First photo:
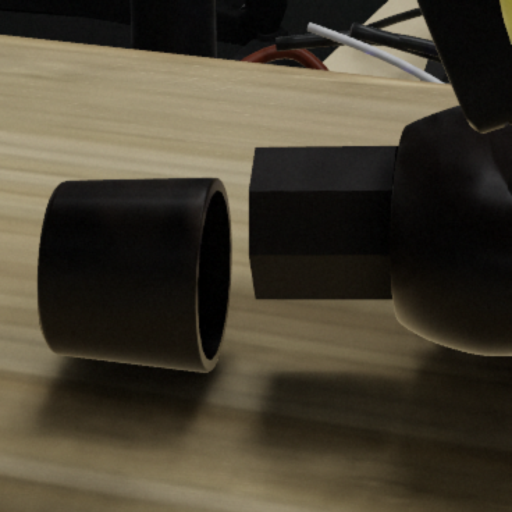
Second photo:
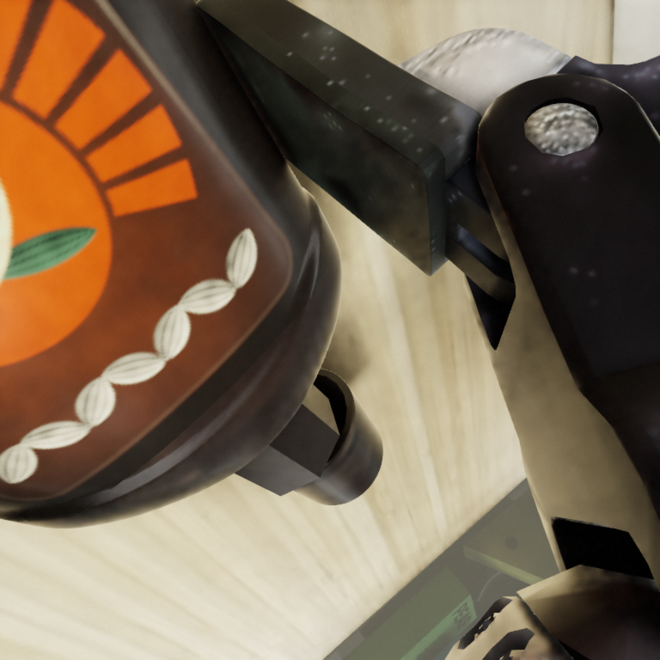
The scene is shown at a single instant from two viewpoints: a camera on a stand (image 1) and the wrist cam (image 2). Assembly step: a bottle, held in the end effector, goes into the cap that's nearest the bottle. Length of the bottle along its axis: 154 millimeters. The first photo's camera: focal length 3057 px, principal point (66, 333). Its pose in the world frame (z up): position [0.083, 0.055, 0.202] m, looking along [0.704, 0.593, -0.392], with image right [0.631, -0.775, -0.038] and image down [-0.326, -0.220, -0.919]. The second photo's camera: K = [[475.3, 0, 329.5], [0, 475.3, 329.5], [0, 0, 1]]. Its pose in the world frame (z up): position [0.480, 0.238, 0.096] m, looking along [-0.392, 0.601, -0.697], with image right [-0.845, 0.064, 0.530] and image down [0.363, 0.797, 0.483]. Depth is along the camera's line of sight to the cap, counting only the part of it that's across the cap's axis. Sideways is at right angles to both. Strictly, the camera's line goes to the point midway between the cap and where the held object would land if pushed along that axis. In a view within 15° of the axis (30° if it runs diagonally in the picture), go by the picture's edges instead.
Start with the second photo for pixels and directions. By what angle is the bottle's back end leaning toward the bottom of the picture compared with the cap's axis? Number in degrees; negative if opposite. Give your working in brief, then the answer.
Leading end at (289, 438)
50 mm back along its center line: (131, 329)
If it were straight, that would be at (137, 315)
The difference has a component of 14.9 px toward the bottom of the picture
At about 6.54 px/mm, that's 14.9 / 6.54 = 2.3 mm
Its back end leans asin(2.3 / 50) = 3° that way, so its leading end points toward the top of the picture
Answer: 3
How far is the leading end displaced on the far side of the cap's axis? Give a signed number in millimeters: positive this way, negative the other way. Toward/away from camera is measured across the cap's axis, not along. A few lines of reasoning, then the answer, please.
The second photo: leading end at (289, 438), cap at (297, 420)
The first photo: leading end at (259, 223), cap at (214, 275)
Let g be the gap along the axis, d the offset away from the second photo's camera, and s the offset downward in the second photo
s ≈ 4.7 mm
In the second photo it looks -1.4 mm out along the axis: 0.63 g + 0.78 d - 0.02 s = -1.4
In the first photo it looks 6.9 mm out along the axis: 0.98 g + 0.1 d + 0.16 s = 6.9
Solving: g = 7.0 mm, d = -7.3 mm
Answer: -7.3
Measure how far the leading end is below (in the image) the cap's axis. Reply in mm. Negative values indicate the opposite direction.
4.7
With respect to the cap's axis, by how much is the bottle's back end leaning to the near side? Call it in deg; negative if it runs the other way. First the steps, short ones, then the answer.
If it were straight, the bottle would be seen about 38° from end-on
It's seen about 37° from end-on
Its back end leans 38 - 37 = 1° to the near side, so its leading end points to the far side
Answer: 1
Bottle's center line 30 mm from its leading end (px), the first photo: (447, 222)
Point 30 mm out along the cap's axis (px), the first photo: (400, 284)
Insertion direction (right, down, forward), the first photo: [-0.97, -0.05, 0.23]
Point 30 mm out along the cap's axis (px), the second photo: (231, 360)
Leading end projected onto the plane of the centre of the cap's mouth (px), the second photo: (302, 450)
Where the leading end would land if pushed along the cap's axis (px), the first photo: (217, 221)
